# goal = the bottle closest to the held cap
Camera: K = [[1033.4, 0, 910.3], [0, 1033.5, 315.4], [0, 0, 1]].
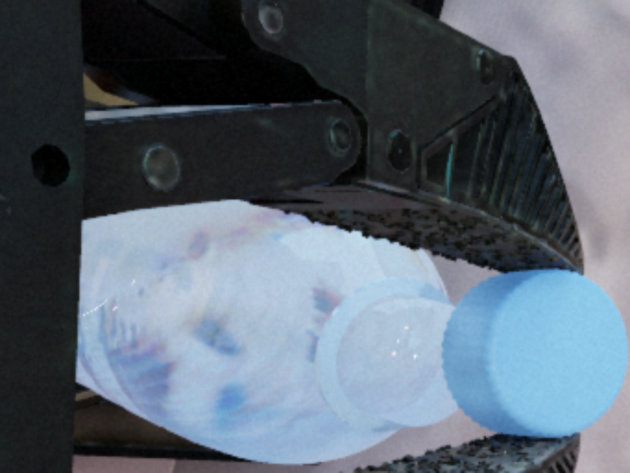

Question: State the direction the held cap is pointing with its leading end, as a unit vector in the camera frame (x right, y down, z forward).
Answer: [-0.82, 0.02, 0.57]

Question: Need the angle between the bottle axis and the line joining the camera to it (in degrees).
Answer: 38 degrees

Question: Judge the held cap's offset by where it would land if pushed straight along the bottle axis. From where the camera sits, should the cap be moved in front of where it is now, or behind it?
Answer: behind

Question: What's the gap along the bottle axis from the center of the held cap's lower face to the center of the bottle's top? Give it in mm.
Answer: 25.5 mm

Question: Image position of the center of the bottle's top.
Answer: [428, 364]

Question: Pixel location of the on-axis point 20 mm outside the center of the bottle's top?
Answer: [495, 384]

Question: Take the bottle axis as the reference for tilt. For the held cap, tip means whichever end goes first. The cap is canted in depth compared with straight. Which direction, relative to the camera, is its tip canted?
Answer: Away from the camera

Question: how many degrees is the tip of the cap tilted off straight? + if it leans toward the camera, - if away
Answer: -9°

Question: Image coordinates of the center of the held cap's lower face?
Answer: [517, 353]

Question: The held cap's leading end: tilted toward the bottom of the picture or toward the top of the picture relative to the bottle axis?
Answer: down

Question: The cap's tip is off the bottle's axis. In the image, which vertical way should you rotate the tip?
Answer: Up

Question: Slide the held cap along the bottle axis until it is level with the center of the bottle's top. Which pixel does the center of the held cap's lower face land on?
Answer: [430, 329]

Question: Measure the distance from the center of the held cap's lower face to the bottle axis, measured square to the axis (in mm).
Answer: 7.1 mm
